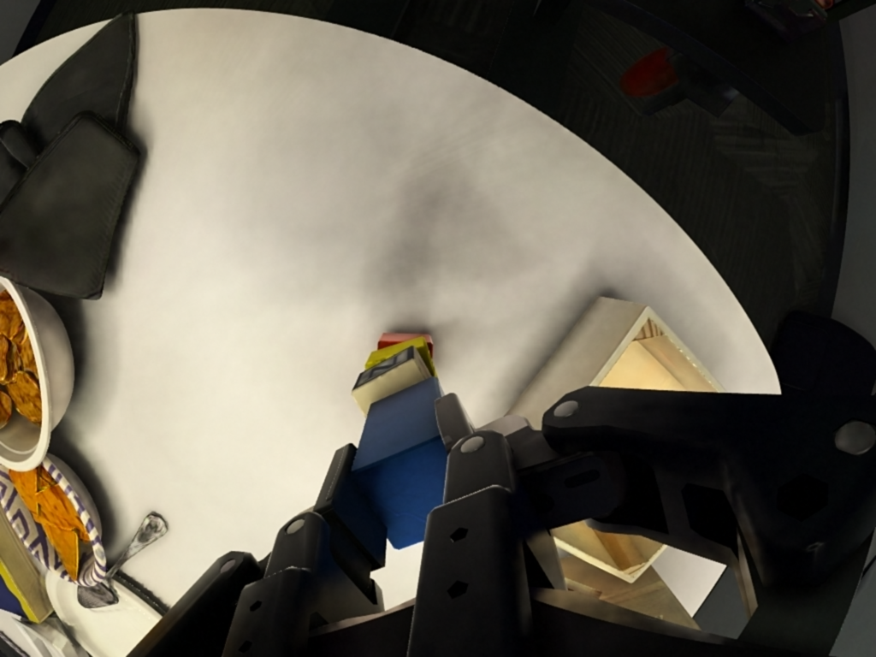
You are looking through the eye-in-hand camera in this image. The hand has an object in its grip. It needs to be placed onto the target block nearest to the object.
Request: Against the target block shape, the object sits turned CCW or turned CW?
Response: CW
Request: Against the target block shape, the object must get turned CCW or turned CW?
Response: CCW
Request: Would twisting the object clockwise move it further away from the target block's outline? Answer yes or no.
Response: Yes
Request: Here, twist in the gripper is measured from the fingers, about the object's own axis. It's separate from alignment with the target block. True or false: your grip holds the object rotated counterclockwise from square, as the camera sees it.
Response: False
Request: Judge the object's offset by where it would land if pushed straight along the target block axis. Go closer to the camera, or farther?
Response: Closer.
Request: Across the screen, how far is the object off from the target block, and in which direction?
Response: 7.1 mm to the right
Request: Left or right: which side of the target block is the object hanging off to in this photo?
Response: right
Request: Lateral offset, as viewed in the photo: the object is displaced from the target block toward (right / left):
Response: Right
